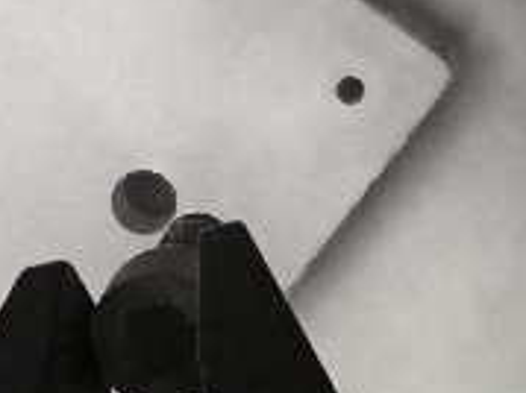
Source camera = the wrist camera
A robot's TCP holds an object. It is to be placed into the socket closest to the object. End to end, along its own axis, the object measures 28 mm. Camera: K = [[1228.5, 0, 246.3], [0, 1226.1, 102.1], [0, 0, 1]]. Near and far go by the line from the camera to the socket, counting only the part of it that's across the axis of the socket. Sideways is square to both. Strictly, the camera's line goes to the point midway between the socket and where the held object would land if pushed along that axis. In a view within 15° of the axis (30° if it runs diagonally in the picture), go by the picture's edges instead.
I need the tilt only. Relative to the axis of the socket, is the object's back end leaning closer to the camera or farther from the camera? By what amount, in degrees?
0°
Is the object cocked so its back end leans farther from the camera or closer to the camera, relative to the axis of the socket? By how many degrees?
0°
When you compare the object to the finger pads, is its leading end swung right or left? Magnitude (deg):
0°
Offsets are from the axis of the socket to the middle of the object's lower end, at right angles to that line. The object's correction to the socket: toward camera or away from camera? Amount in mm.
Away from camera, 8.1 mm.
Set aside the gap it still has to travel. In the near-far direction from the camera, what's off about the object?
It's too near the camera.
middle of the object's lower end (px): (198, 247)
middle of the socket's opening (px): (144, 202)
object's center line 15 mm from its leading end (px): (180, 292)
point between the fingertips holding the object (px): (138, 280)
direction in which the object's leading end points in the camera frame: [0.08, -0.18, 0.98]
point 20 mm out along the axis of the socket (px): (116, 243)
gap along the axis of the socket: 31.3 mm
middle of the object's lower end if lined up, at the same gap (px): (97, 271)
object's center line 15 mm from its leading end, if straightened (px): (180, 290)
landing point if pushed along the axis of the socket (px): (227, 182)
